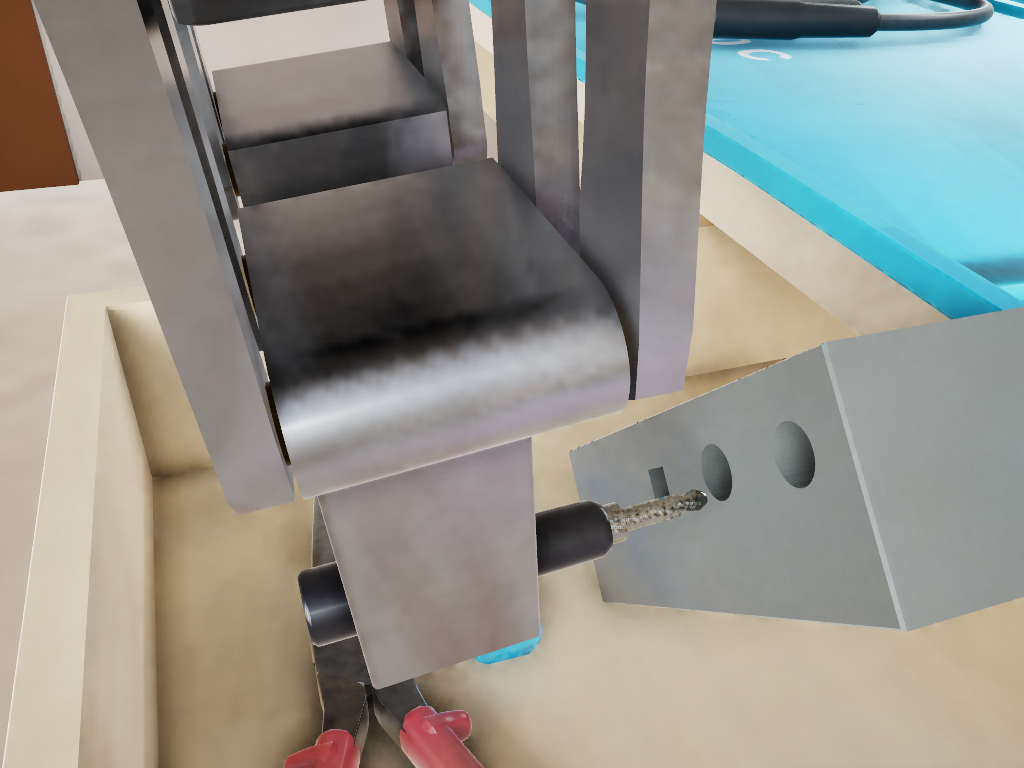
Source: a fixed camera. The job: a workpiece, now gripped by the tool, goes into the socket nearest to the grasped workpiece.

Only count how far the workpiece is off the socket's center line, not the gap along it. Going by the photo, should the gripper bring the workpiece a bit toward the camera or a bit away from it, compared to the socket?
A bit away from the camera, 5.4 mm.

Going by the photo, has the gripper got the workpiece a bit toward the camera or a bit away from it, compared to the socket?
A bit toward the camera, 5.4 mm.

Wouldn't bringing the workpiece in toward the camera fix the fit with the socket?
No

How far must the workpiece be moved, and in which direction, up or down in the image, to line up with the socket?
3.4 mm up

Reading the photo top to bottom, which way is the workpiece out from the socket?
Toward the bottom

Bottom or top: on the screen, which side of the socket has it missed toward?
bottom

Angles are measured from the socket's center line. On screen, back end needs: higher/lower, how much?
Higher, 3°

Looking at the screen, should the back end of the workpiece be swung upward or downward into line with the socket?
upward

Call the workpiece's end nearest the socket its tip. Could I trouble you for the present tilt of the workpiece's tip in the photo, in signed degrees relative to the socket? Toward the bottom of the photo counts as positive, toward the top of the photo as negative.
-3°

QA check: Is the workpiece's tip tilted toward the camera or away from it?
The tip is tilted 3° toward the camera.

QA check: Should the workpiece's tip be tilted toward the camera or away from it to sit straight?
The tip should be tilted 3° away from the camera.
